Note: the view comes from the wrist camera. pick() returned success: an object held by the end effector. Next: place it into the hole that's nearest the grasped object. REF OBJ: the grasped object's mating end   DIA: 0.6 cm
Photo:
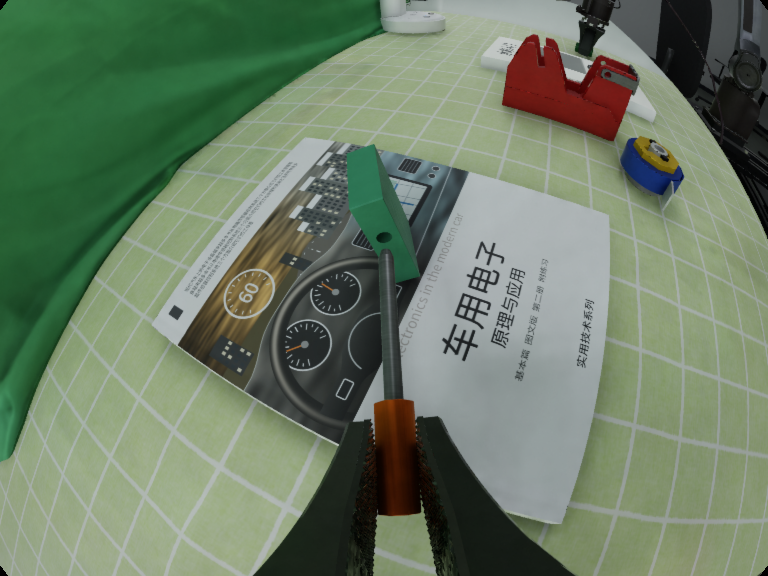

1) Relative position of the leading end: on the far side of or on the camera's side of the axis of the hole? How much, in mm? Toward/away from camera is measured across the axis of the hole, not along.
camera's side, 1.7 mm

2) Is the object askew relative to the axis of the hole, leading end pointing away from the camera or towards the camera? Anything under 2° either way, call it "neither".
neither

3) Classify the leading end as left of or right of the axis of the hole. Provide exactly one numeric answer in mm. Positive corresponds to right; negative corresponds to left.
-0.2

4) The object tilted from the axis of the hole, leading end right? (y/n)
yes

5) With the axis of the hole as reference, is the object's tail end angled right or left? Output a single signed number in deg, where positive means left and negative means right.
4

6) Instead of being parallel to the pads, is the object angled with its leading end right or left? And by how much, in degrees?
right, 1°
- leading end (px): (385, 251)
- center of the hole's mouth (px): (384, 237)
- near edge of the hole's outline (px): (383, 232)
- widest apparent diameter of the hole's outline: 16 px
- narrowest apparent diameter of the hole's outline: 11 px
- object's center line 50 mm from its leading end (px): (392, 373)
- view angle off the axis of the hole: 48°
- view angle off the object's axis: 50°
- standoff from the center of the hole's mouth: 9.1 mm
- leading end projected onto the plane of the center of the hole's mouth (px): (383, 235)
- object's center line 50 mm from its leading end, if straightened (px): (402, 373)
